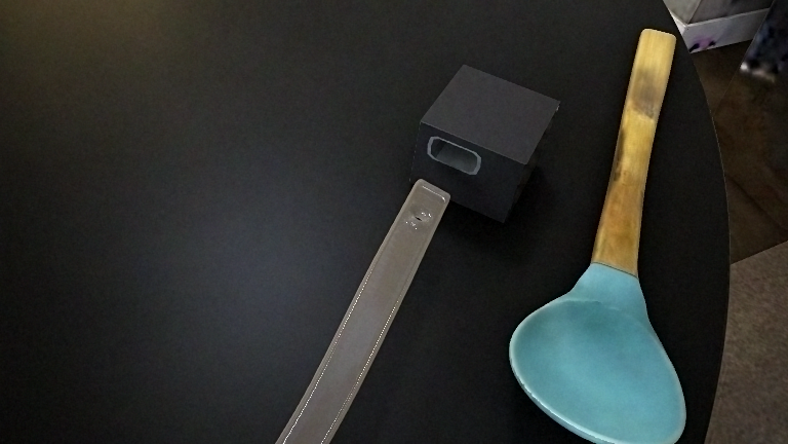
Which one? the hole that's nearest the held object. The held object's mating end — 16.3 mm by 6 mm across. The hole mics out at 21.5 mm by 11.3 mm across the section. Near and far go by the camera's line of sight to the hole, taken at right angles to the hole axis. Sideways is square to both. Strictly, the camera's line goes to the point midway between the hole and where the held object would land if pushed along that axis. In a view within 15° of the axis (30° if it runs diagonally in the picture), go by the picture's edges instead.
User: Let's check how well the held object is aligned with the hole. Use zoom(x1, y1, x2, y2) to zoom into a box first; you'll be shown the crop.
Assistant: zoom(350, 110, 540, 300)
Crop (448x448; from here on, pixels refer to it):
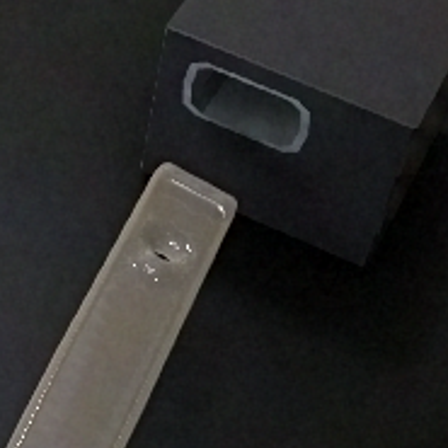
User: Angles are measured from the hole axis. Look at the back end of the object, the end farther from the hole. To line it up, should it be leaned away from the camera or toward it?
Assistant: Away
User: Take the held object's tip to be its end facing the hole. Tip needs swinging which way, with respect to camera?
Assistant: Toward the camera.
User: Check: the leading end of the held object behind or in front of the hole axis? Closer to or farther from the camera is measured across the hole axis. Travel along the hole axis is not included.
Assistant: Behind
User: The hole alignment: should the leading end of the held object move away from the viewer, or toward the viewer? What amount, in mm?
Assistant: Toward, 5.7 mm
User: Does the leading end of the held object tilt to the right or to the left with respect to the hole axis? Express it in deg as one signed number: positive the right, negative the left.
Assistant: -4
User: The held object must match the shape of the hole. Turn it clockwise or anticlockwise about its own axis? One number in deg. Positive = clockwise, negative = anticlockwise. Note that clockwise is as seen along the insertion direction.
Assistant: -12
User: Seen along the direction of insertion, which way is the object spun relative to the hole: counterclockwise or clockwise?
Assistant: It's spun clockwise.
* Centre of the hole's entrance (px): [245, 107]
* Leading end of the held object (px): [198, 186]
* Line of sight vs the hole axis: 44°
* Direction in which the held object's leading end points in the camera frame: [0.35, -0.62, 0.70]
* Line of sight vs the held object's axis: 41°
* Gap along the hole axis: 17.2 mm
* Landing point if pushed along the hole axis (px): [236, 129]
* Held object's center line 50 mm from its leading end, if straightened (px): [67, 382]
